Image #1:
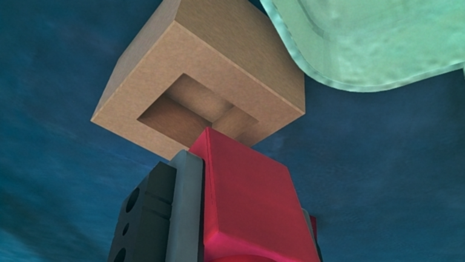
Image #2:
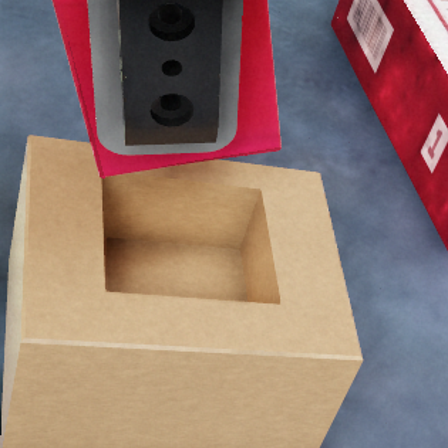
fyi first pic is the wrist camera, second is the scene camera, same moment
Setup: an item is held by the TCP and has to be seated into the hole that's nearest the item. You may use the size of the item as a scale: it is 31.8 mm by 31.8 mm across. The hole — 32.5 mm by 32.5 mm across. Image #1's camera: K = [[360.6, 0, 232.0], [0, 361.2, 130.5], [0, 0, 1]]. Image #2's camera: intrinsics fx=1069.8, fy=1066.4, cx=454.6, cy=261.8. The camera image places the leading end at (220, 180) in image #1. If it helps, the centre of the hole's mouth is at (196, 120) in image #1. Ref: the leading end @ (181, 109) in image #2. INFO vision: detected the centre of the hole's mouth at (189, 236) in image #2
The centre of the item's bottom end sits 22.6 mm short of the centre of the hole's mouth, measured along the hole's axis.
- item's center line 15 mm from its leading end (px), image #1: (224, 216)
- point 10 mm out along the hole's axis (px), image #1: (191, 142)
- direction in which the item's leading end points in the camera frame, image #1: [-0.11, -0.59, 0.80]
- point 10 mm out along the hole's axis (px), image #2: (200, 199)
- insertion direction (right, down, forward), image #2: [-0.37, 0.68, 0.63]
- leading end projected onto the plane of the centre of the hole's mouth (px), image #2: (157, 196)
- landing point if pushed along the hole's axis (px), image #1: (228, 127)
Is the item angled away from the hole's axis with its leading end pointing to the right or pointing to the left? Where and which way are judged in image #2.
right
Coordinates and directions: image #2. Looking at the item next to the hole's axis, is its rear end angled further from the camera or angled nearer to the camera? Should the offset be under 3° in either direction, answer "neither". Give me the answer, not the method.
nearer
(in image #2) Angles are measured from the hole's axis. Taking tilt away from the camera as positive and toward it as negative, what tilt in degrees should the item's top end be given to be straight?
+5°
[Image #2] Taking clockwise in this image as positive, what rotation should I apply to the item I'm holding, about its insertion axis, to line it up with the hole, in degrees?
+3°
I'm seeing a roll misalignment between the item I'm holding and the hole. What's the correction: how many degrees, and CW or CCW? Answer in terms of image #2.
3° CW
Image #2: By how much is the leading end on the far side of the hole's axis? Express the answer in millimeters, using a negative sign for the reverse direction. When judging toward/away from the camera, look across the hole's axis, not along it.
8.7
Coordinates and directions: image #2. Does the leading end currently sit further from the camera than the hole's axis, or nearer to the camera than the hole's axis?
further
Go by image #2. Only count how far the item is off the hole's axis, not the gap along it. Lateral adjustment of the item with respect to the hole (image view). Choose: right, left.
Right
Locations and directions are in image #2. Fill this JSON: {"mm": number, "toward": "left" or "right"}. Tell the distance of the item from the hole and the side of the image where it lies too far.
{"mm": 7.9, "toward": "left"}
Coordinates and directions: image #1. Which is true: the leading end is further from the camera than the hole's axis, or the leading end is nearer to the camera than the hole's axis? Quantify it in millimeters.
0.5 mm further
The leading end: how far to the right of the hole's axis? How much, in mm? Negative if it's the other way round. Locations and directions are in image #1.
11.7
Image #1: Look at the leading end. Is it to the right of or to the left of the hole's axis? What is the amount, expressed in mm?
11.7 mm right
